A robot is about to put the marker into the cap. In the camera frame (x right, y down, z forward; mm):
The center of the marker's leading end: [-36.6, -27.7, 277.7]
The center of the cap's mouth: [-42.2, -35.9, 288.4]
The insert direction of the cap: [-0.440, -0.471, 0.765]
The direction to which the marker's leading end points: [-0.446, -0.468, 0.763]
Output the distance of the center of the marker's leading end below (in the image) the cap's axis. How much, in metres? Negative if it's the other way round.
+0.0014

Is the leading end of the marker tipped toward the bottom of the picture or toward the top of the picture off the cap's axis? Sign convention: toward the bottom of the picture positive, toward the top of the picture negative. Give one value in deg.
0

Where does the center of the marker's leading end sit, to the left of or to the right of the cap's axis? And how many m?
Left, 0.0008 m
